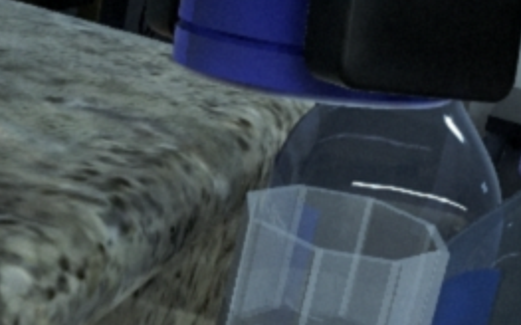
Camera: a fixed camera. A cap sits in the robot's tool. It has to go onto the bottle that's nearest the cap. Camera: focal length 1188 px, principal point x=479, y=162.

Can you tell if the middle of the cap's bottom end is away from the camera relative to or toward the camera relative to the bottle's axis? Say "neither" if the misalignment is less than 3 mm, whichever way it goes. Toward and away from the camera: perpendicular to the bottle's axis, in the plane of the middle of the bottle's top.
Toward
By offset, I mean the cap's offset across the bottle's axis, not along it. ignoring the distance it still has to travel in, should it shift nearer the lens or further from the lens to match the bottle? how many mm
further from the lens, 8.2 mm
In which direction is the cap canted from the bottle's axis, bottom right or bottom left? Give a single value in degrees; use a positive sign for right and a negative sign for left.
6.1
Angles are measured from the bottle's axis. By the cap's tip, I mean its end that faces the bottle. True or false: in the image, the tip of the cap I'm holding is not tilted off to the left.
True
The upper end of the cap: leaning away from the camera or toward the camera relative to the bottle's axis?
Away
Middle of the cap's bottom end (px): x=318, y=82
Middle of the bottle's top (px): x=347, y=222
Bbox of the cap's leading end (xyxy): [171, 56, 460, 111]
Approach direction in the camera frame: [-0.25, 0.94, 0.24]
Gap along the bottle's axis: 17.7 mm
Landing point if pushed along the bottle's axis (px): x=283, y=230
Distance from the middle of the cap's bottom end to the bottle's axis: 10.7 mm
